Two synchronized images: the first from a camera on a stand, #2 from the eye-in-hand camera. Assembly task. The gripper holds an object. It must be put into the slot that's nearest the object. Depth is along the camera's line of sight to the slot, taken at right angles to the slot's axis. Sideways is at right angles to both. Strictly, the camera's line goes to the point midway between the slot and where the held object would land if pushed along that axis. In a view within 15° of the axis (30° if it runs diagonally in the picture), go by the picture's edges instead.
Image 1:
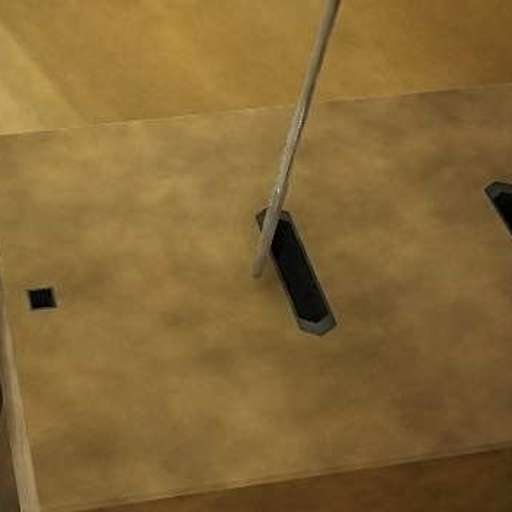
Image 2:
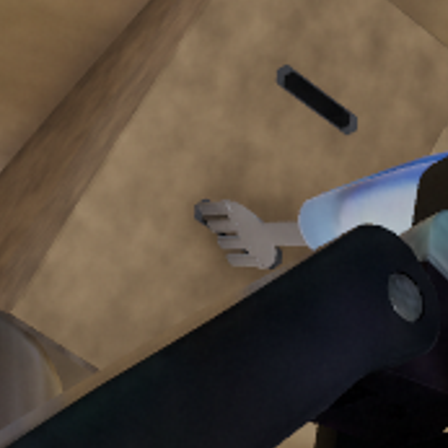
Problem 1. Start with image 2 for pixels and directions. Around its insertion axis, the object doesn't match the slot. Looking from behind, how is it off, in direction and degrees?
Clockwise by 26.7°
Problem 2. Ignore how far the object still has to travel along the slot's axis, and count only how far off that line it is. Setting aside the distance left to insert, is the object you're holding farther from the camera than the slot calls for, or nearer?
Nearer
